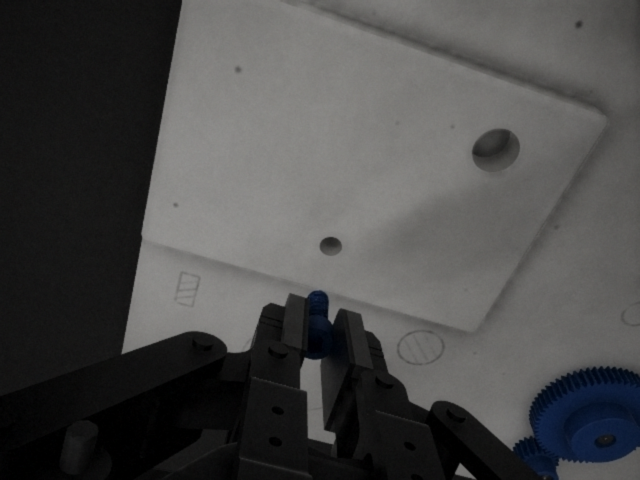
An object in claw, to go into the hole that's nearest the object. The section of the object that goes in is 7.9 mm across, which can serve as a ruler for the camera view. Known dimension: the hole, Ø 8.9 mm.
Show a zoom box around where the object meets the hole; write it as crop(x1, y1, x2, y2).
crop(230, 190, 430, 390)
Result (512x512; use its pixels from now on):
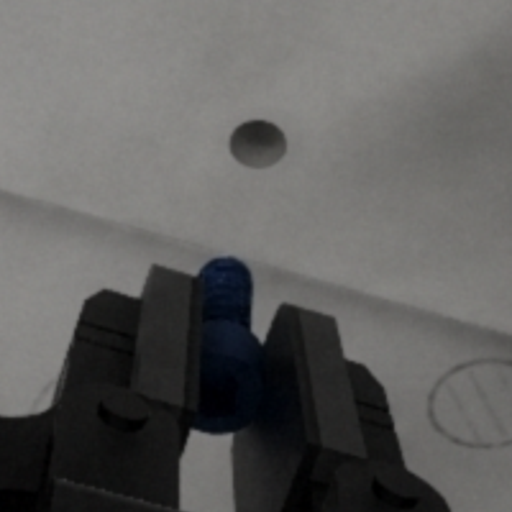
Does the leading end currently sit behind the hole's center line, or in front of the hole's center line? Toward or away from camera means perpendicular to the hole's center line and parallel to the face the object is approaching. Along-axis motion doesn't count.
behind
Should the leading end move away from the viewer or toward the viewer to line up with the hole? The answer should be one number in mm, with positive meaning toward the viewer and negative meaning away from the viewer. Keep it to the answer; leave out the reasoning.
3
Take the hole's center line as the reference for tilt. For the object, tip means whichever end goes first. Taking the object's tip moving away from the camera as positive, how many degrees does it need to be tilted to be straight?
-8°
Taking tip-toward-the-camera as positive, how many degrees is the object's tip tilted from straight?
-8 degrees
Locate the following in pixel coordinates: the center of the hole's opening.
[258, 145]
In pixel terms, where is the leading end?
[225, 281]
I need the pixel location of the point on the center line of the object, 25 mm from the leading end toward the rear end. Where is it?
[217, 382]
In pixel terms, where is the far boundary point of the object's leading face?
[224, 305]
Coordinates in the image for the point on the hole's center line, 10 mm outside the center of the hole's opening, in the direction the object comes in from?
[256, 180]
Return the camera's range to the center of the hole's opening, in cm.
22.3 cm
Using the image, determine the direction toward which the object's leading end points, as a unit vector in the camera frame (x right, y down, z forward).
[0.04, -0.41, 0.91]
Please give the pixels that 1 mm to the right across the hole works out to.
6.3
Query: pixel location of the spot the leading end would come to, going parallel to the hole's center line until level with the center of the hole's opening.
[233, 161]
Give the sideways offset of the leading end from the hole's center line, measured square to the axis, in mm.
5 mm
